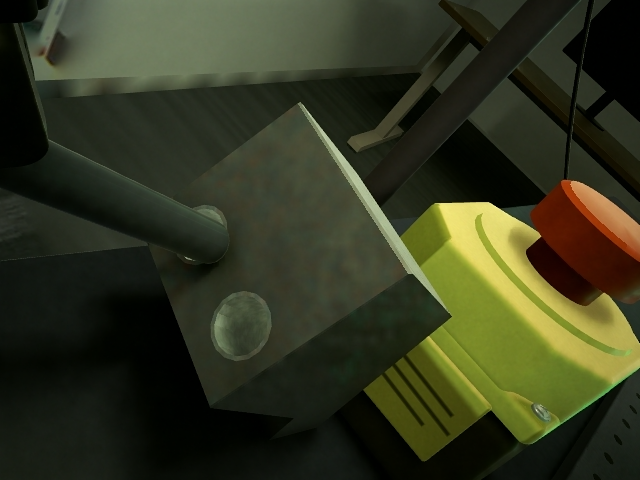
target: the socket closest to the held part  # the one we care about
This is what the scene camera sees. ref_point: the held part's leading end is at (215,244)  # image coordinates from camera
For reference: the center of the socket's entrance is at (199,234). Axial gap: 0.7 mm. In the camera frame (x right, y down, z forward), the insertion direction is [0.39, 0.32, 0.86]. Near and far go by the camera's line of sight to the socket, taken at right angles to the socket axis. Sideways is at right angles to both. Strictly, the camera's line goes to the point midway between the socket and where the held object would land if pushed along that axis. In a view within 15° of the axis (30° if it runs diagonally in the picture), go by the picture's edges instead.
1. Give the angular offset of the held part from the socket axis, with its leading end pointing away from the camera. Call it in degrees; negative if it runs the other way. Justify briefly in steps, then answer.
If it were straight, the held part would be seen about 39° from end-on
It's seen about 42° from end-on
Its tail end leans 42 - 39 = 3° further from the camera, so its leading end points nearer to the camera
Final answer: -3
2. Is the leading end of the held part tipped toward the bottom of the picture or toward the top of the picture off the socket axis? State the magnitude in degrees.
5° up
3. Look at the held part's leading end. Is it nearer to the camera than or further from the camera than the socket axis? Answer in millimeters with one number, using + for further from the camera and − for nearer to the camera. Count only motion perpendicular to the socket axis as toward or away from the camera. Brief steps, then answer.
Leading end at (215,244), socket at (199,234)
Gap along the axis ≈ 0.7 mm
Pushed straight in, it lands at (216,245)
Its miss has a component of 20.0 px nearer to the camera
Scale that way ≈ 3.07 px/mm
Offset = 20.0 / 3.07 = 6.5 mm
Final answer: -6.5
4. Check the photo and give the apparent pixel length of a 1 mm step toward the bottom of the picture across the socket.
3.9
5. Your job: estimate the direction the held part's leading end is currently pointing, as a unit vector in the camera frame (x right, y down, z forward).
[0.47, 0.27, 0.84]
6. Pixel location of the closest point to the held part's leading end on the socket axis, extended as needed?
(198,233)
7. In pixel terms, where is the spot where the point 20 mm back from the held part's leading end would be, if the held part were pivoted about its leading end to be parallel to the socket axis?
(165,215)
